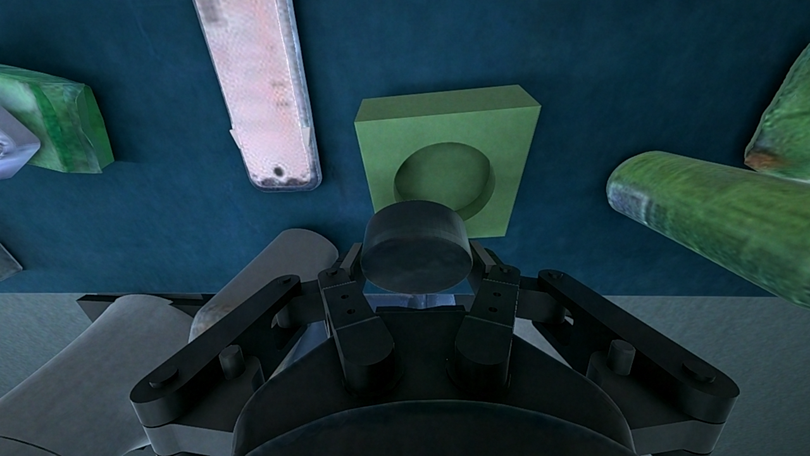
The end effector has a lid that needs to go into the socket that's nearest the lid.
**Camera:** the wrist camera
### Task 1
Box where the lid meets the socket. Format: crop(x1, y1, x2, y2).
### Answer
crop(260, 50, 530, 320)
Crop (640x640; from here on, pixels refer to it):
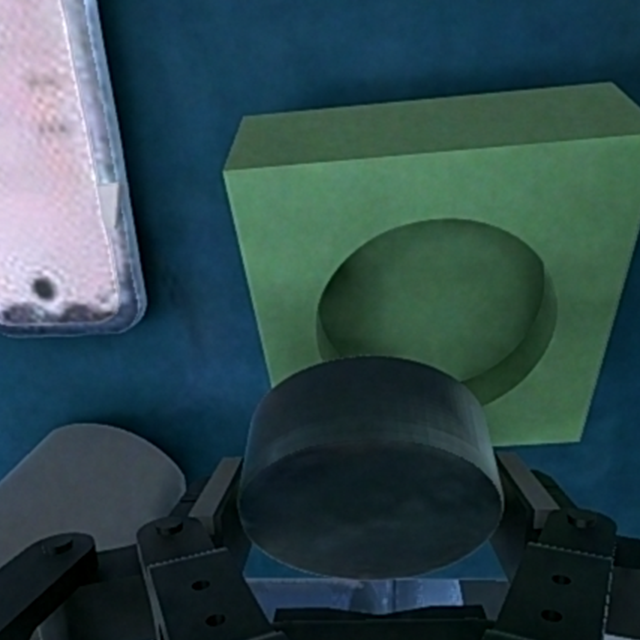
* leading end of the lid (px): (367, 441)
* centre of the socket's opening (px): (434, 331)
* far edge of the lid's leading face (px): (379, 506)
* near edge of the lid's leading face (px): (351, 355)
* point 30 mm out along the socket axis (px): (447, 404)
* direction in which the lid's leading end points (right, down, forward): [0.00, -0.75, 0.66]
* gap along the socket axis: 30 mm
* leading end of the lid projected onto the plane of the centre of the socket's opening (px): (365, 367)
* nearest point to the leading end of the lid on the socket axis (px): (448, 405)
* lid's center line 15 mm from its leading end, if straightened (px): (369, 487)
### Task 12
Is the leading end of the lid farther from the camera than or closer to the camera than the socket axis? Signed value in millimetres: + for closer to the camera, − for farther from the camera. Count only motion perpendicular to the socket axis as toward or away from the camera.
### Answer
-10
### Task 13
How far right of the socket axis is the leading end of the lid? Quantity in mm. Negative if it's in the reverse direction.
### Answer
-21
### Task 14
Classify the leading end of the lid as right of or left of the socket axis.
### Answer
left
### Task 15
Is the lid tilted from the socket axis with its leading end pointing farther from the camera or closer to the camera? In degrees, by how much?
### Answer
4° closer
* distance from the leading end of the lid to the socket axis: 23 mm
